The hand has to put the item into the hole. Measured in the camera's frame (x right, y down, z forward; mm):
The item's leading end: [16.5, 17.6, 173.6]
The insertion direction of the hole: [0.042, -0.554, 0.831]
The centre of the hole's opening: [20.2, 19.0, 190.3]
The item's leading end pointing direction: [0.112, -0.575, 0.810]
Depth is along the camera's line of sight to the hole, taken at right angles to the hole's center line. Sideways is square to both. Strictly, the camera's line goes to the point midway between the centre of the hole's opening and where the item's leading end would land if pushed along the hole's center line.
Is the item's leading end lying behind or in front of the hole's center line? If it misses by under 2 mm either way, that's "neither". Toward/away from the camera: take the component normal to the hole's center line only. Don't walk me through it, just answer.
In front
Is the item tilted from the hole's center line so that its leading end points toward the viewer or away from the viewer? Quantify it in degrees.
Toward, 1°
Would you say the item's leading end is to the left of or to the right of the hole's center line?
Left
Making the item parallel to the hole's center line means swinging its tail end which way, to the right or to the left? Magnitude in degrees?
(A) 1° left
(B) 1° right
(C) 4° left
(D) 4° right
D
